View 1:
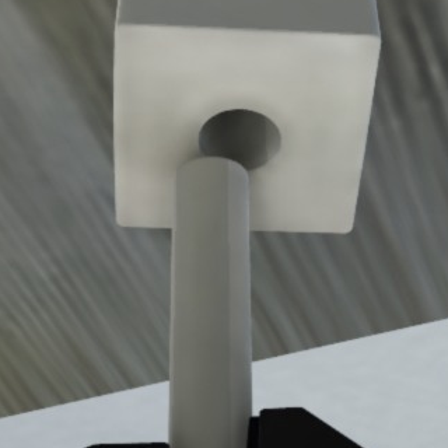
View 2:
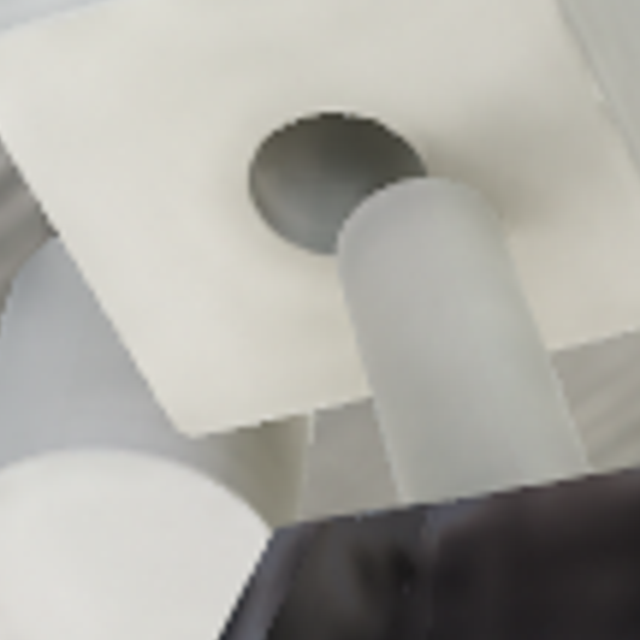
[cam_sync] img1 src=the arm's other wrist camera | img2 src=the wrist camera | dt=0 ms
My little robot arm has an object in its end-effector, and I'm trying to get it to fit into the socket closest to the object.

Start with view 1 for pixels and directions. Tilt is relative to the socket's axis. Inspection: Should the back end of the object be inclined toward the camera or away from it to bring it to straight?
The back end should be inclined 17° toward the camera.
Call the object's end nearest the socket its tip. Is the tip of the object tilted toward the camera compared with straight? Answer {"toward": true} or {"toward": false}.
{"toward": true}
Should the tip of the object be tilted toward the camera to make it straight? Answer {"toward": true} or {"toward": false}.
{"toward": false}
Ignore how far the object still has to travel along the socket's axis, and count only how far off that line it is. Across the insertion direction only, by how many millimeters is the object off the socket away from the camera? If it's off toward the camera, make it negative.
+3 mm
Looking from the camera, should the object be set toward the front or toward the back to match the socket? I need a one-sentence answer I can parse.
It should be set toward the front.
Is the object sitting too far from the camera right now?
Yes
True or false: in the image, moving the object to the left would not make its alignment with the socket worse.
False
